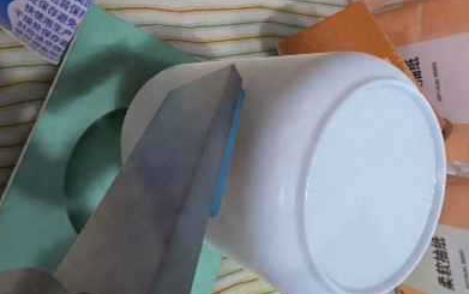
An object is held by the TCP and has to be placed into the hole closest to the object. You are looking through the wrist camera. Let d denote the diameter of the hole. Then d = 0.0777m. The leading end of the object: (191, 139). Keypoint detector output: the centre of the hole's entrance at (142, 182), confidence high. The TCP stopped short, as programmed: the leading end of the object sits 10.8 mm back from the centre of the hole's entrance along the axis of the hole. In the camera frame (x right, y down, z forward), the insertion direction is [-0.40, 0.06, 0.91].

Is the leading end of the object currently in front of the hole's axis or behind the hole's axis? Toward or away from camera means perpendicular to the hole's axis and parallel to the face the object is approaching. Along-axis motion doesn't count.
Behind
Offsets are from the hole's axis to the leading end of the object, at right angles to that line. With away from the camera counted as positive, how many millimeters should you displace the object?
-17.3 mm
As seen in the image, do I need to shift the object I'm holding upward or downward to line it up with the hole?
downward
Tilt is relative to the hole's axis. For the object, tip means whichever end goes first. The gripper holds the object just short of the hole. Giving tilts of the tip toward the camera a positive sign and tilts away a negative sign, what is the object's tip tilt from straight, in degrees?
+4°
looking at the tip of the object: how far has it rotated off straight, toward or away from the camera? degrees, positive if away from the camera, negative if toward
-4°
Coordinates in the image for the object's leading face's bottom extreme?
(174, 213)
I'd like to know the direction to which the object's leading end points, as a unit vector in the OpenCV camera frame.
[-0.44, -0.06, 0.89]
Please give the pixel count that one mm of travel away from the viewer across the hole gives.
1.9
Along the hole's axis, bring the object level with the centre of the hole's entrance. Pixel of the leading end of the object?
(181, 139)
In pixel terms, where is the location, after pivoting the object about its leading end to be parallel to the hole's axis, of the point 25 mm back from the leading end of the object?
(218, 140)
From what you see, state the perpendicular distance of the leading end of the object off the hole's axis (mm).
30.4 mm
